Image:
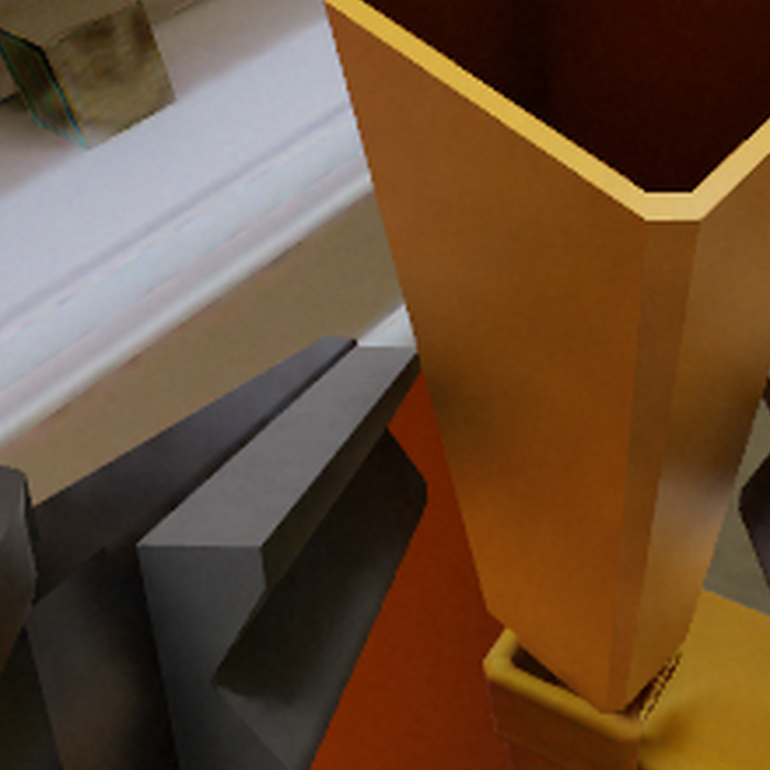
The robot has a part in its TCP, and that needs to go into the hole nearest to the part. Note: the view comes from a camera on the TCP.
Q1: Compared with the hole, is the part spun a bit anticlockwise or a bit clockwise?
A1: clockwise
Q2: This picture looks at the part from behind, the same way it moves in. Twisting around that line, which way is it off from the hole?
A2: Clockwise.
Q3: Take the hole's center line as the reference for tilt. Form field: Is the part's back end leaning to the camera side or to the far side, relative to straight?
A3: The back end leans 14° to the camera side.
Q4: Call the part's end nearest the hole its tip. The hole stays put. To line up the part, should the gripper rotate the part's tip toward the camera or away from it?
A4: Rotate the tip 14° toward the camera.
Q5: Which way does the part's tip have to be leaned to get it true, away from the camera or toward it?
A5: Toward
